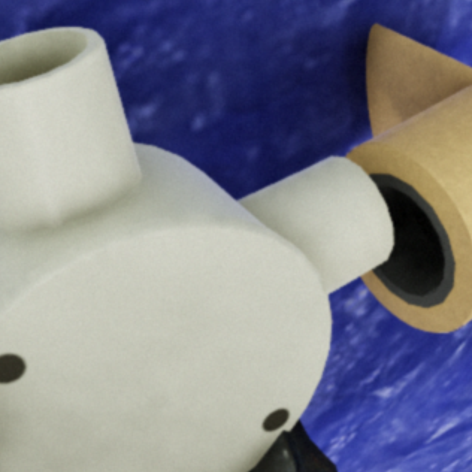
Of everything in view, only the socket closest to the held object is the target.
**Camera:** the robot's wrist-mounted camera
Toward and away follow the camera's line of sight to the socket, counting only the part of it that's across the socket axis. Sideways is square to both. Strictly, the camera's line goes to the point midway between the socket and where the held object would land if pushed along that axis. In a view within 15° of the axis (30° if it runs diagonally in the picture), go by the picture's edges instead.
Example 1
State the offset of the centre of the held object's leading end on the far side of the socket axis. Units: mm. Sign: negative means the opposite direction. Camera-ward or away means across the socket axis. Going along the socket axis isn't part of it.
1.4

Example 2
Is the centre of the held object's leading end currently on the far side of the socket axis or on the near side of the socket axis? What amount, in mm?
Far side, 1.4 mm

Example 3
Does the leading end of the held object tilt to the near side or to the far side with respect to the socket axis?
Near side

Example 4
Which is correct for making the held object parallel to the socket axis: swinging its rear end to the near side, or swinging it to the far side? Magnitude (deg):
Near side, 5°
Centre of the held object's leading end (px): [357, 209]
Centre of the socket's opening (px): [400, 242]
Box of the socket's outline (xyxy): [359, 186, 444, 295]
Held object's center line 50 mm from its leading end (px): [135, 317]
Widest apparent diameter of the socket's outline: 121 px
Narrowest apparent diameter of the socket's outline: 69 px
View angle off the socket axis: 57°
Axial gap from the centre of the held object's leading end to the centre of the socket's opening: 4.2 mm
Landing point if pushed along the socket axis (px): [372, 200]
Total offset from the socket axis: 10.6 mm
